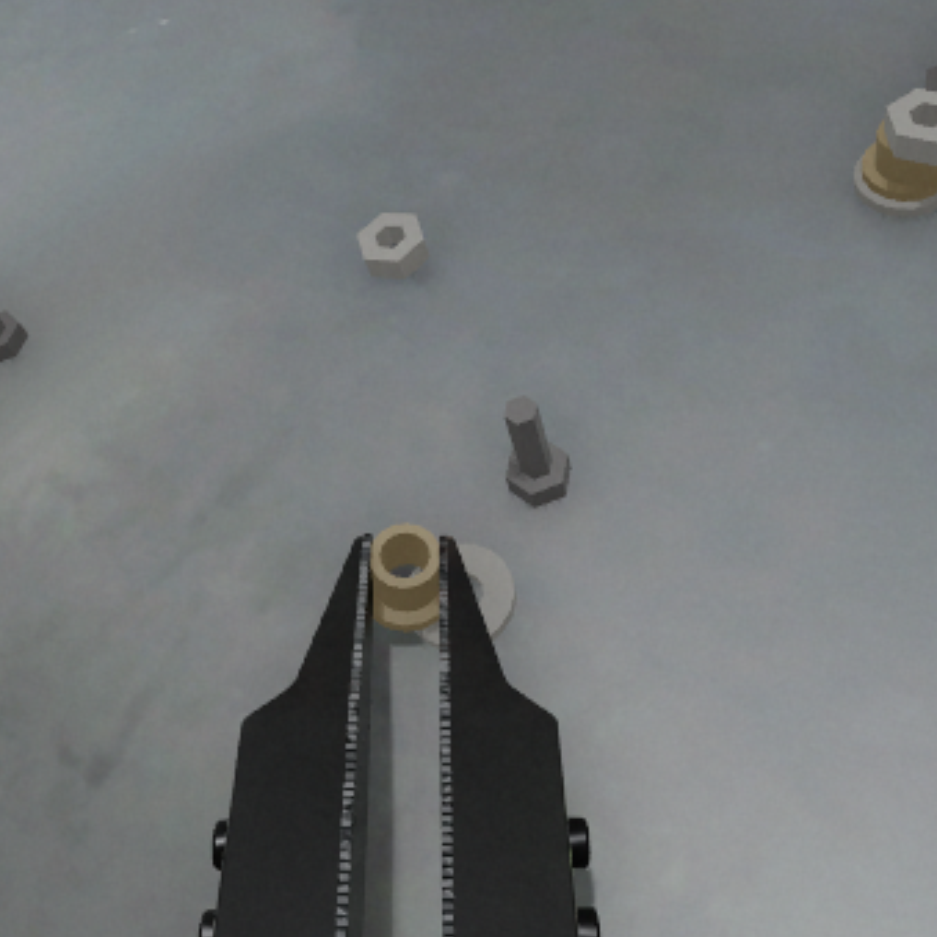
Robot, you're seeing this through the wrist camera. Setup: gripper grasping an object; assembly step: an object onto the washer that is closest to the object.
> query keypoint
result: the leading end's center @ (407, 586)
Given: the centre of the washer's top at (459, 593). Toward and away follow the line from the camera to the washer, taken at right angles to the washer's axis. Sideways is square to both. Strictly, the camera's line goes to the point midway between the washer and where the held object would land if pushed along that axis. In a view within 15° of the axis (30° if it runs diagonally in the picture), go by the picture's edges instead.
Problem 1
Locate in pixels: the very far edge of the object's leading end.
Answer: (389, 546)
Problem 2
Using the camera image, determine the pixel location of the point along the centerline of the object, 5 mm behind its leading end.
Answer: (406, 569)
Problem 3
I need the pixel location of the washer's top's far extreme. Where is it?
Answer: (436, 549)
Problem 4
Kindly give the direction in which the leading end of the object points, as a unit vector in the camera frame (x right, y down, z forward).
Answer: [0.03, 0.66, 0.75]
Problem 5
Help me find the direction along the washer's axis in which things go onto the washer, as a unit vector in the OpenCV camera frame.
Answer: [0.22, 0.63, 0.75]
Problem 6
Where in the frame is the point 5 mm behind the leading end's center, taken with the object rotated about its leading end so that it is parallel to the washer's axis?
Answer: (399, 570)
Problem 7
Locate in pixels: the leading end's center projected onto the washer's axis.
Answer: (456, 587)
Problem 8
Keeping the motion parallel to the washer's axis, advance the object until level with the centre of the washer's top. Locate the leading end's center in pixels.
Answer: (410, 592)
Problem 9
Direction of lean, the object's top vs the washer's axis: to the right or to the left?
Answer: right
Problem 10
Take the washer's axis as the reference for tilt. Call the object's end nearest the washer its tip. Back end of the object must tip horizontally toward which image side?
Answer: Left
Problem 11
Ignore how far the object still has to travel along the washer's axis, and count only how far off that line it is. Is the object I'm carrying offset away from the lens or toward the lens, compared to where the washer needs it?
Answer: It's offset away from the lens.
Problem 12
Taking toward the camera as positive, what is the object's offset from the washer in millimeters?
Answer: -3.8 mm
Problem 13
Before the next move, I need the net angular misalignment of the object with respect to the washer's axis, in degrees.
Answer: 11
